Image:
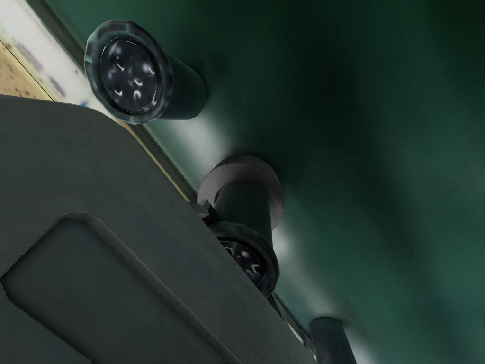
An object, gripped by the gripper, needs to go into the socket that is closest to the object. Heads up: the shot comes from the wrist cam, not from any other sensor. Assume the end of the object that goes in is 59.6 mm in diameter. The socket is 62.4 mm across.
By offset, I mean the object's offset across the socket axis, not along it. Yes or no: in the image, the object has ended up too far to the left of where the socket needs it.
No
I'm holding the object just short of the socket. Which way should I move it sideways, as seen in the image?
Left.
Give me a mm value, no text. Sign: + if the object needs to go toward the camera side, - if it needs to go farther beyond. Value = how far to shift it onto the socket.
-5.8
